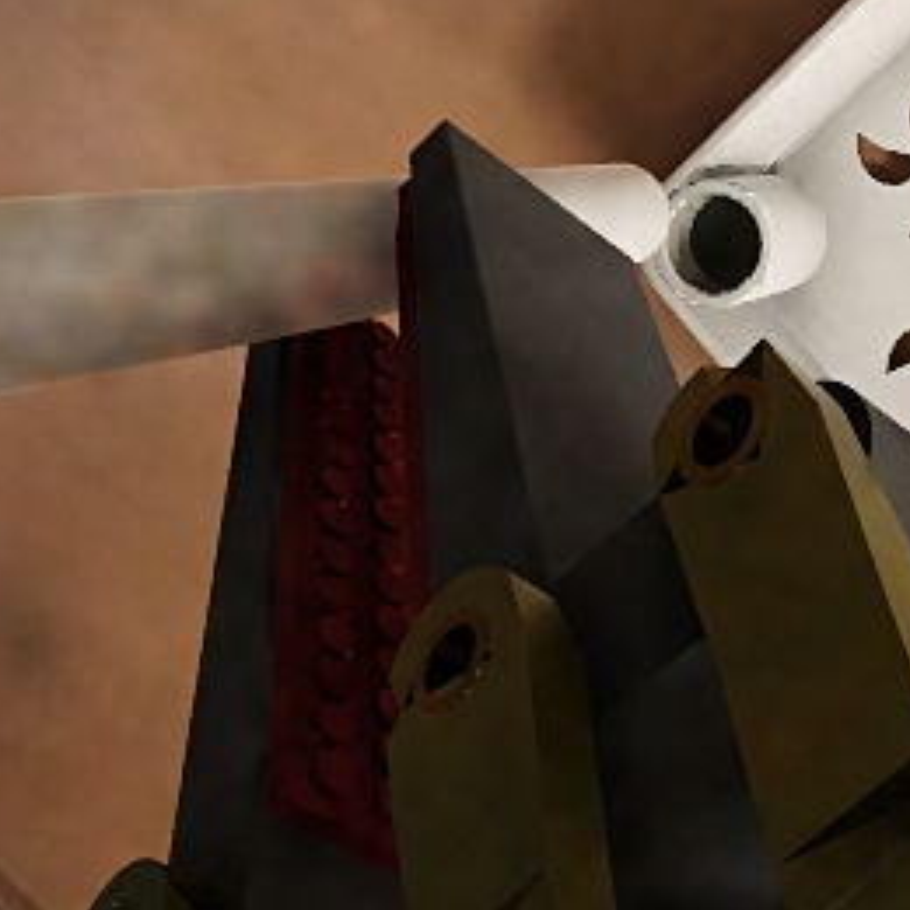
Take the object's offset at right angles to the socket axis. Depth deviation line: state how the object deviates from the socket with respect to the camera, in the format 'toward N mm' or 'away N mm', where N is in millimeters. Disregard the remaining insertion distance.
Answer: away 7.3 mm

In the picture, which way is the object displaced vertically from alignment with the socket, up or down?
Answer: Up
